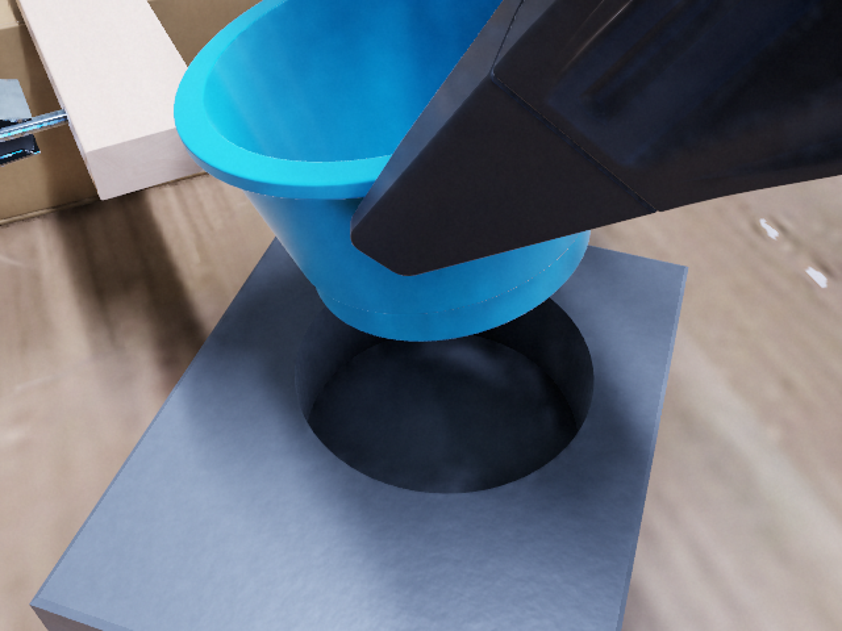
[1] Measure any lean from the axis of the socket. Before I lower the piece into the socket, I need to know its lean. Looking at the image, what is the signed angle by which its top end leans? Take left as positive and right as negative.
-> 13°
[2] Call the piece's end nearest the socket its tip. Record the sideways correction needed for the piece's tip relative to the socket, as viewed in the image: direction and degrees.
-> Left, 13°
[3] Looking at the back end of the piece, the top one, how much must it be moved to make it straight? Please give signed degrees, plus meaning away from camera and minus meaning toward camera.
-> -2°
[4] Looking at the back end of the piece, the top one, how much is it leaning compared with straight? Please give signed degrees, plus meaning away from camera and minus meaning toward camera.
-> +2°
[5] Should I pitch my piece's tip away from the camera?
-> Yes.
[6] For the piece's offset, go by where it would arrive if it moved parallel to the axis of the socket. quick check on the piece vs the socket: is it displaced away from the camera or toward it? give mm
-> away from the camera, 5.9 mm
